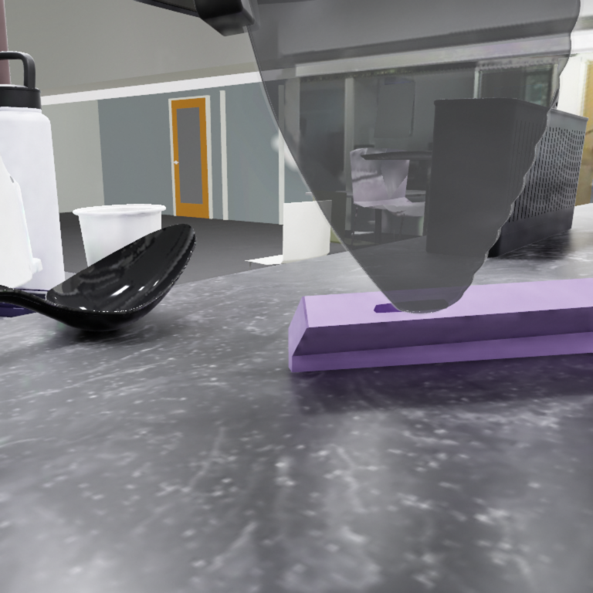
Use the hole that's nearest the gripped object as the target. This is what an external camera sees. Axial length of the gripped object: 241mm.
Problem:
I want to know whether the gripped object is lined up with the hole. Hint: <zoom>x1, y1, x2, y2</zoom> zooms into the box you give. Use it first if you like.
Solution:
<zoom>233, 80, 593, 440</zoom>
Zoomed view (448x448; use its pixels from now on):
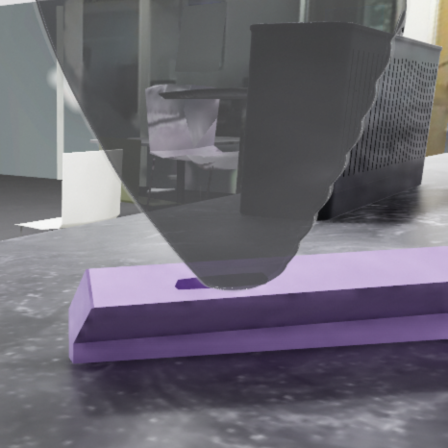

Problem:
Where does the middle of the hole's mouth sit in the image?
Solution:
[221, 281]

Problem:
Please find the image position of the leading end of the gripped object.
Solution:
[244, 289]

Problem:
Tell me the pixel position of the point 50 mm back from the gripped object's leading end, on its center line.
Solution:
[239, 159]

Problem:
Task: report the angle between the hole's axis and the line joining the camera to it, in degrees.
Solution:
28°

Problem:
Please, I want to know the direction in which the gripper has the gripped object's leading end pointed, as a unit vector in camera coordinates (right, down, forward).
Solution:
[0.20, 0.50, 0.84]

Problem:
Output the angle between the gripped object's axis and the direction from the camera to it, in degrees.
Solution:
29°

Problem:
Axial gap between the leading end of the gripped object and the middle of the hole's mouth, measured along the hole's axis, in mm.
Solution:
3.2 mm

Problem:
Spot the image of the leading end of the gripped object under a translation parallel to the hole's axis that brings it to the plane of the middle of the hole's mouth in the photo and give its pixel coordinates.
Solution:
[239, 293]

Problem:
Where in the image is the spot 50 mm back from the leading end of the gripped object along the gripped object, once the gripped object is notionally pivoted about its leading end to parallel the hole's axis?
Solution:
[339, 195]

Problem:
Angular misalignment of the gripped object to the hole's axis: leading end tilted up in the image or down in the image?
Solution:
Down

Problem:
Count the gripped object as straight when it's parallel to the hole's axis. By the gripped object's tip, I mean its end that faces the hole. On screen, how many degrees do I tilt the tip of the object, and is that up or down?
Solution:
9°, up

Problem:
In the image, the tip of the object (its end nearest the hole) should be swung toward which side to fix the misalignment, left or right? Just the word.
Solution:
left

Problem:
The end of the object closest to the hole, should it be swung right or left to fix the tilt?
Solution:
It should be swung left.

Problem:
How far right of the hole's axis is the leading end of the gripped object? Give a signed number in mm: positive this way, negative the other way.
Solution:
4.3

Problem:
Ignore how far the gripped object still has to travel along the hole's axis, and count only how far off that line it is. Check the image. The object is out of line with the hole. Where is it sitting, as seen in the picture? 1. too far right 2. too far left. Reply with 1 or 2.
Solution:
1

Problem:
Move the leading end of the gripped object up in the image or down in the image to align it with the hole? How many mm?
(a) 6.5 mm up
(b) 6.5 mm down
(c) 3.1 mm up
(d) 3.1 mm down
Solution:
c

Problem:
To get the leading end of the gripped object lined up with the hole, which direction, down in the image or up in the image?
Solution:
Up
